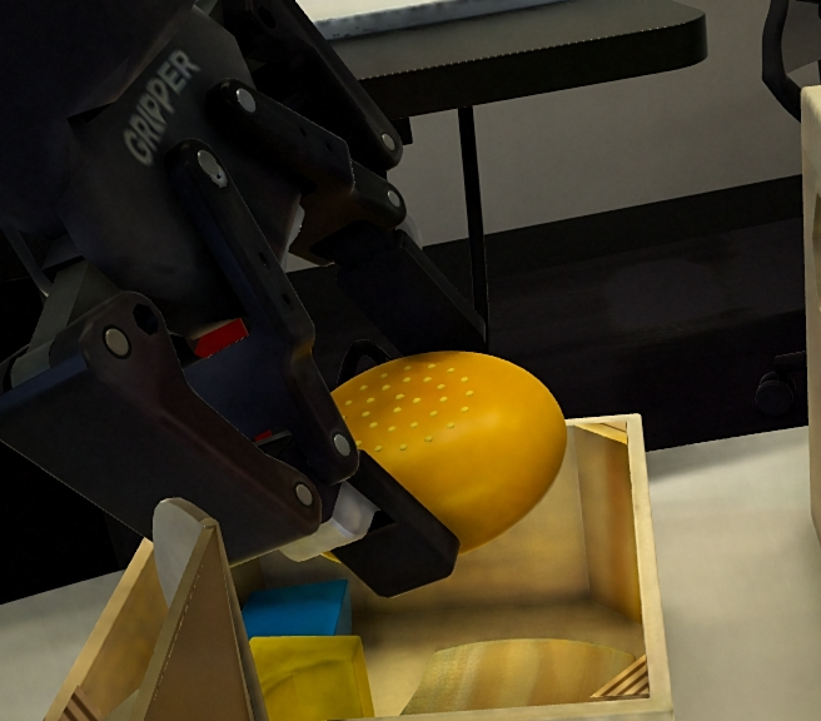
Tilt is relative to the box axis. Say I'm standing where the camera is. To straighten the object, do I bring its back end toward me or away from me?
Away
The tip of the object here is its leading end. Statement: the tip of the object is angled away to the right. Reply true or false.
true
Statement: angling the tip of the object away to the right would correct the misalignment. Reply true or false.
false
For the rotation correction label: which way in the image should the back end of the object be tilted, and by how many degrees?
Right, 8°
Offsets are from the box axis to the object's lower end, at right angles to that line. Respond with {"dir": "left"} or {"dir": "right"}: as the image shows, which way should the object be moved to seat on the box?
{"dir": "left"}
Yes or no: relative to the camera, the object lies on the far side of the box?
Yes
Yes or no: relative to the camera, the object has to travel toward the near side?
Yes
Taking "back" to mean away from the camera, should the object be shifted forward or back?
forward
